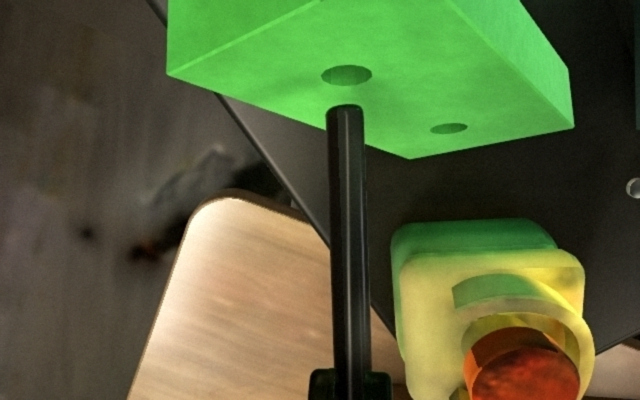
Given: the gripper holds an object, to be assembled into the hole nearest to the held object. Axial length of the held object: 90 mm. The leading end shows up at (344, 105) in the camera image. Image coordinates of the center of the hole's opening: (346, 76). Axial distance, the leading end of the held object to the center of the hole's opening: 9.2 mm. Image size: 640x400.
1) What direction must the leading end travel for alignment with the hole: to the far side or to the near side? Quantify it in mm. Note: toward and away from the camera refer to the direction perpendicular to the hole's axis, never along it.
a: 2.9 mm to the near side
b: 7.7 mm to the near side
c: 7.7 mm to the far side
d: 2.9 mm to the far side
d
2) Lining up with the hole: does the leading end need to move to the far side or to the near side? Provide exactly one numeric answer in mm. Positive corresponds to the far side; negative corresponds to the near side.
2.9
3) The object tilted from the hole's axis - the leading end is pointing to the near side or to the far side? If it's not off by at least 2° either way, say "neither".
Near side
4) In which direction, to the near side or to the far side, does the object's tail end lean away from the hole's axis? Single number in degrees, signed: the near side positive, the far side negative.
-9
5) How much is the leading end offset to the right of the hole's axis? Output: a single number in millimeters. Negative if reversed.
-0.8
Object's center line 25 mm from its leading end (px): (348, 204)
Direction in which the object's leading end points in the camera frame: [-0.04, -1.00, -0.01]
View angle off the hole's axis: 67°
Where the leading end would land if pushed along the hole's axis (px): (343, 71)
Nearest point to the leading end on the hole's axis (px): (347, 109)
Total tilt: 9°
